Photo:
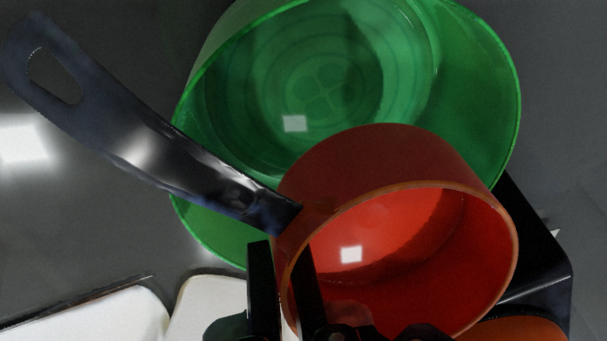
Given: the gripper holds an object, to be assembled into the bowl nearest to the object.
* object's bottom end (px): (366, 209)
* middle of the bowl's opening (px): (354, 167)
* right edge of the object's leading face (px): (457, 171)
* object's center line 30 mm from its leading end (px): (391, 269)
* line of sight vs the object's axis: 41°
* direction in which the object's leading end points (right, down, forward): [-0.26, -0.63, 0.73]
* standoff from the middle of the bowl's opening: 6.3 mm
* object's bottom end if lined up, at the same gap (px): (359, 179)
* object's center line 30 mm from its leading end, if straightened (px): (393, 276)
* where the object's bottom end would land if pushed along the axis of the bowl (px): (361, 196)

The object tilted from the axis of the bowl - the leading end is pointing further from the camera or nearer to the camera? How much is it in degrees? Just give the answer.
further, 7°

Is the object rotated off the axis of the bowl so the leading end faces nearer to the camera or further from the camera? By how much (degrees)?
further, 7°

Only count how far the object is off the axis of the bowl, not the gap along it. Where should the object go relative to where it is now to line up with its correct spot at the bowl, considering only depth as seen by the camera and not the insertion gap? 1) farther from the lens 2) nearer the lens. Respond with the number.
2

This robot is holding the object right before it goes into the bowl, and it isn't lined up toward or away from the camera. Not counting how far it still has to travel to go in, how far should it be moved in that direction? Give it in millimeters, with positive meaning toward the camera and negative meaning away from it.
+14.4 mm
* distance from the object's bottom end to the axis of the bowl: 14.5 mm
